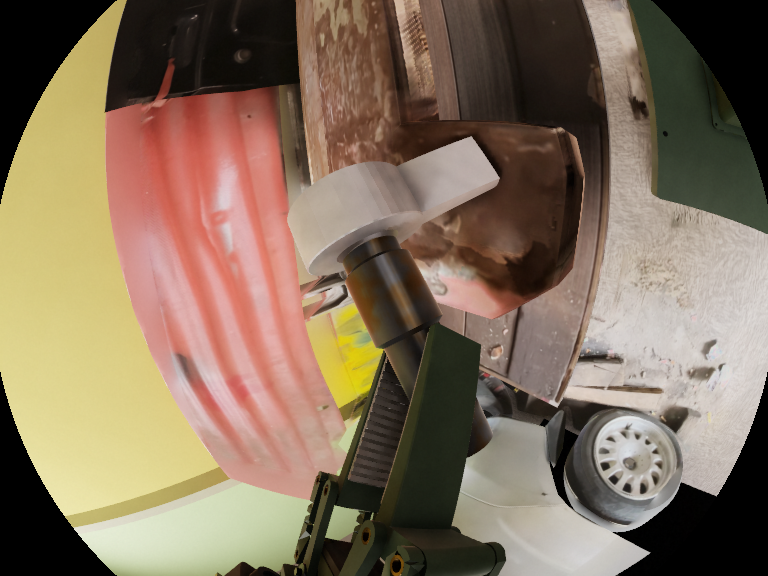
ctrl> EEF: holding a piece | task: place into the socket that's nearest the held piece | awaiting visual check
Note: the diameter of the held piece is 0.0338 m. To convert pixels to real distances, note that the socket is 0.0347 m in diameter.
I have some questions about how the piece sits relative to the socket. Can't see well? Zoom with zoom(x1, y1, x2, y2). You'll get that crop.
zoom(270, 210, 460, 400)
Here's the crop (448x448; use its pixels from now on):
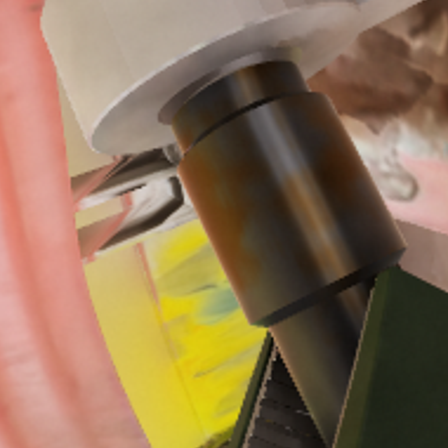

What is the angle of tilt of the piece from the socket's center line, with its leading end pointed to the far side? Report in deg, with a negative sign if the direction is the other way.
7

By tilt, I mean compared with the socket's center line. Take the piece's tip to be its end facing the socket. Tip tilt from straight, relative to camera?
7° away from the camera.

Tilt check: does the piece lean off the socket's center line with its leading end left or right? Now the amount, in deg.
1° left

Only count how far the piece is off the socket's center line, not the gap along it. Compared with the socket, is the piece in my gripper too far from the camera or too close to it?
It's too close to the camera.

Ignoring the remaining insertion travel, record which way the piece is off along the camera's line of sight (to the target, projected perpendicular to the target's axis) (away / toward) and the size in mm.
Toward, 6.6 mm

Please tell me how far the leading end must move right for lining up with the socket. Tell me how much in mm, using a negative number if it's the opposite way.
0.3
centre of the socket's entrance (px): (230, 87)
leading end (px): (231, 92)
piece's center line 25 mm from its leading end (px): (285, 199)
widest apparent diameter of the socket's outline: 160 px
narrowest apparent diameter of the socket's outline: 41 px
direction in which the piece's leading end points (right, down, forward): [-0.44, -0.88, 0.21]
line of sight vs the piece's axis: 69°
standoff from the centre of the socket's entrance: 2.8 mm
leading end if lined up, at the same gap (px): (236, 98)
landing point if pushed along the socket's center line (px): (226, 80)
